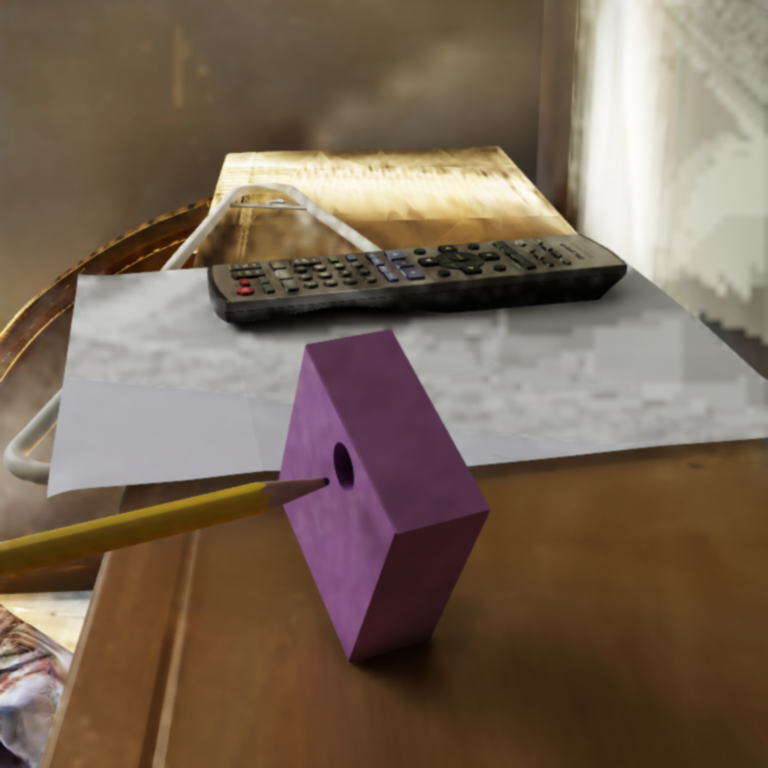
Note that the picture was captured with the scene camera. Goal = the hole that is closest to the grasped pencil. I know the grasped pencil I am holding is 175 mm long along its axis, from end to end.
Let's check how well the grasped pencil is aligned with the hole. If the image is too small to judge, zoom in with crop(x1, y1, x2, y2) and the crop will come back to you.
crop(210, 410, 370, 570)
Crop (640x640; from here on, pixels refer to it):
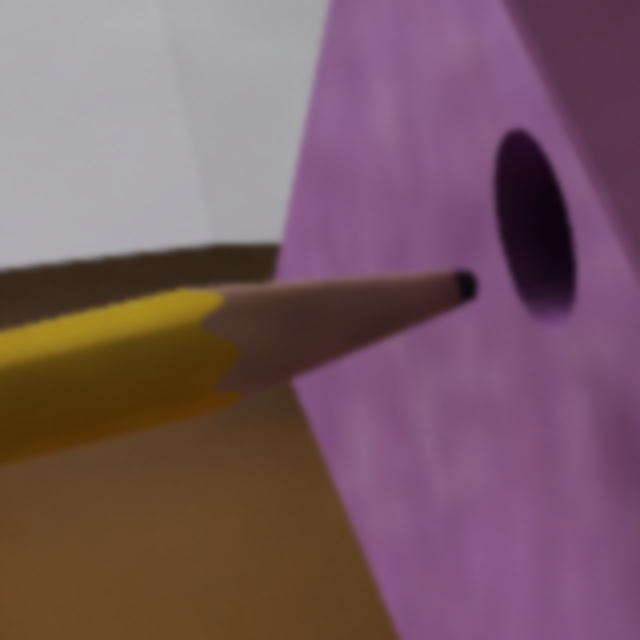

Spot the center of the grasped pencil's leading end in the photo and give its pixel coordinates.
(478, 283)

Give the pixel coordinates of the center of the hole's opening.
(534, 230)

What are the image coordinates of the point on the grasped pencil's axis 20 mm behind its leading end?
(152, 363)

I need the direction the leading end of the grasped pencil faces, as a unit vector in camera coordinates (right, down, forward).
[0.91, -0.19, 0.37]

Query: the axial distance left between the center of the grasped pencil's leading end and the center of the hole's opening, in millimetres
3.8 mm

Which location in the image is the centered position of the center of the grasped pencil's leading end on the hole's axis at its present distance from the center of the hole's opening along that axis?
(475, 244)

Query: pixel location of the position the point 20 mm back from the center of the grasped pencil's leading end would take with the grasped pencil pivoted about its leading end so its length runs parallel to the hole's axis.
(153, 360)

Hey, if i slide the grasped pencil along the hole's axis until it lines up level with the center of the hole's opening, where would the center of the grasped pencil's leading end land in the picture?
(537, 269)

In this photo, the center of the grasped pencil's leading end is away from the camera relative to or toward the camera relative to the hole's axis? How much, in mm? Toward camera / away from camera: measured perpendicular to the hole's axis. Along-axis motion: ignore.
away, 1.0 mm

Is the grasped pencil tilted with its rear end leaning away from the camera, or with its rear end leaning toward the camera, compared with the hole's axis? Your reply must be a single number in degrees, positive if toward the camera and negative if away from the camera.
-1

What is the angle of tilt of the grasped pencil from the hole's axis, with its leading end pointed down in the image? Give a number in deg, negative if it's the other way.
0
